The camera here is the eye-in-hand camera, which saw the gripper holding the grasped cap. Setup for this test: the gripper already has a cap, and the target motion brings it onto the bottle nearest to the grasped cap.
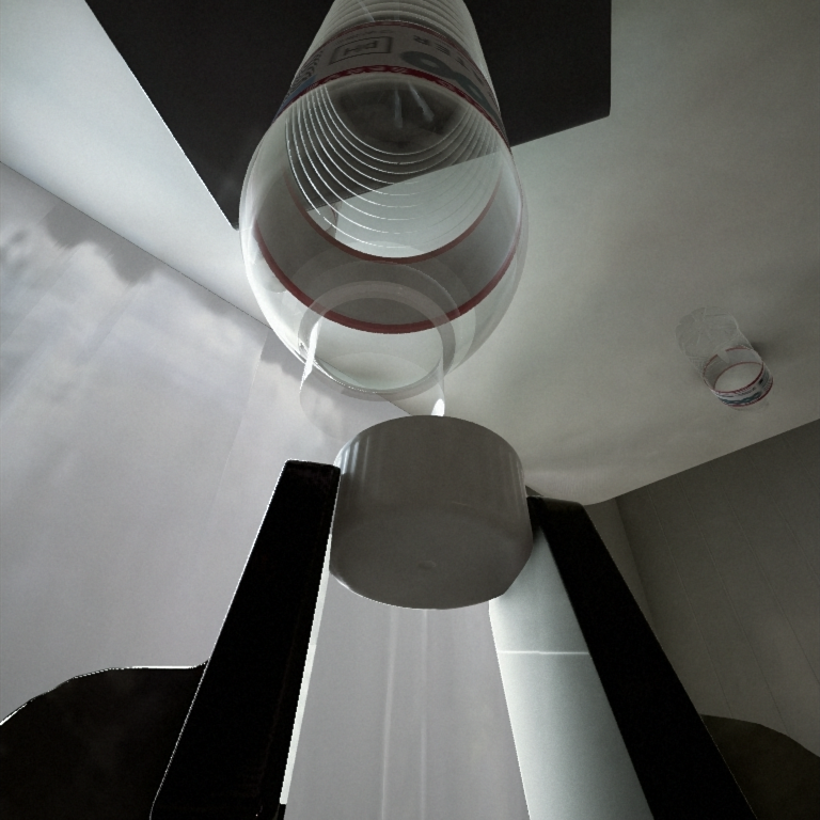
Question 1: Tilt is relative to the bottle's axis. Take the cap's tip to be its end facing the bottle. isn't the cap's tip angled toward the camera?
no
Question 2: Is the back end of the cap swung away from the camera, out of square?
No
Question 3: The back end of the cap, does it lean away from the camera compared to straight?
No
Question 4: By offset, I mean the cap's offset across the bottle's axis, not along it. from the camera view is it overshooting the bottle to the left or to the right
to the right
